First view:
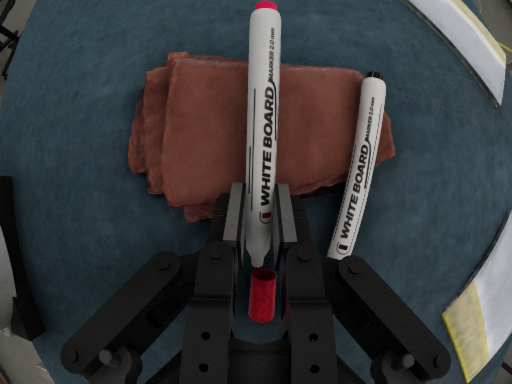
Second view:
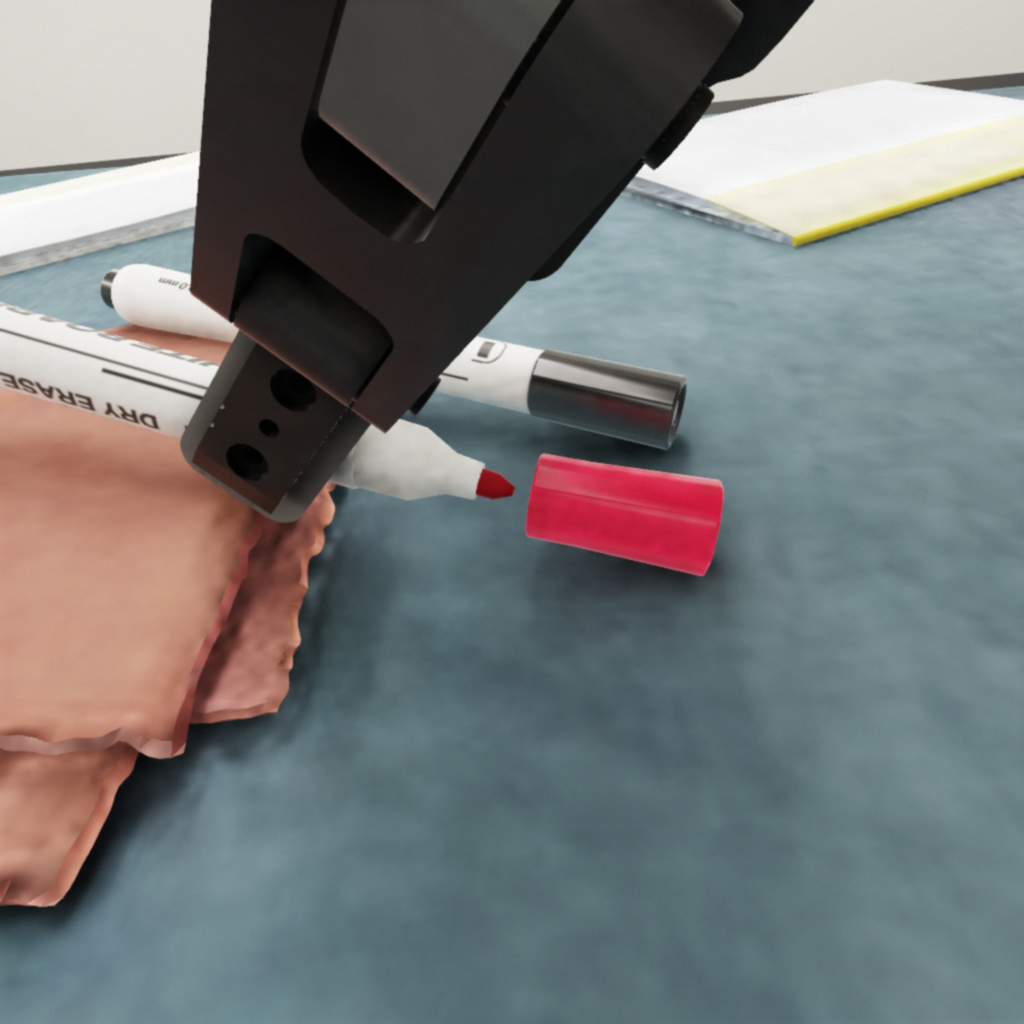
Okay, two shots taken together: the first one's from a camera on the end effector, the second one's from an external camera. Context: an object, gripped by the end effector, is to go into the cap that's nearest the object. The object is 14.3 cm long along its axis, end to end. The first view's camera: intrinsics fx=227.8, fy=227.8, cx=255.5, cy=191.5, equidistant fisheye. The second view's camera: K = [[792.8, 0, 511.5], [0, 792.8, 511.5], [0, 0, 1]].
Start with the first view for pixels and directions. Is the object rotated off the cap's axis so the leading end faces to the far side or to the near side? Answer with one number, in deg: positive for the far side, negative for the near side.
7.0
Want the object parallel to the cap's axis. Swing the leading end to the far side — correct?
no
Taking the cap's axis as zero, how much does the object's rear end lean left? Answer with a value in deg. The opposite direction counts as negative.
0.2
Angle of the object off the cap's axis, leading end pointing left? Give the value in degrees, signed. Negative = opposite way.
-0.2
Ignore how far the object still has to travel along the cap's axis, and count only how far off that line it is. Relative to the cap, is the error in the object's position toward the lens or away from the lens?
Toward the lens
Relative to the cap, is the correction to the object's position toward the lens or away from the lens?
Away from the lens
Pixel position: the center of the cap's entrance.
(263, 275)
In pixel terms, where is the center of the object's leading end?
(256, 272)
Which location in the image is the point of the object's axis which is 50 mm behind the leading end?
(260, 187)
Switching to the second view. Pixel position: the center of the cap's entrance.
(534, 494)
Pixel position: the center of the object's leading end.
(513, 491)
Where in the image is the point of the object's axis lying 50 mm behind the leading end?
(233, 411)
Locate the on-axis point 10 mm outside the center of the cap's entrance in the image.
(478, 484)
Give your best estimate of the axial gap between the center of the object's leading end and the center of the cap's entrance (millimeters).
3 mm
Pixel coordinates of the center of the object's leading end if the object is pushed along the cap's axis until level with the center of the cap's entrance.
(531, 494)
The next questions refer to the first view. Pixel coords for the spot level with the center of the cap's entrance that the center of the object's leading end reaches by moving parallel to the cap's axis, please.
(256, 277)
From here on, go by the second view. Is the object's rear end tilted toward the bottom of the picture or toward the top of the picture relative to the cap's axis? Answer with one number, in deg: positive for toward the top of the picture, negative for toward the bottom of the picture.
5.3
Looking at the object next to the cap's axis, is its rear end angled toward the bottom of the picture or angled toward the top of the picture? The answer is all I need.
up
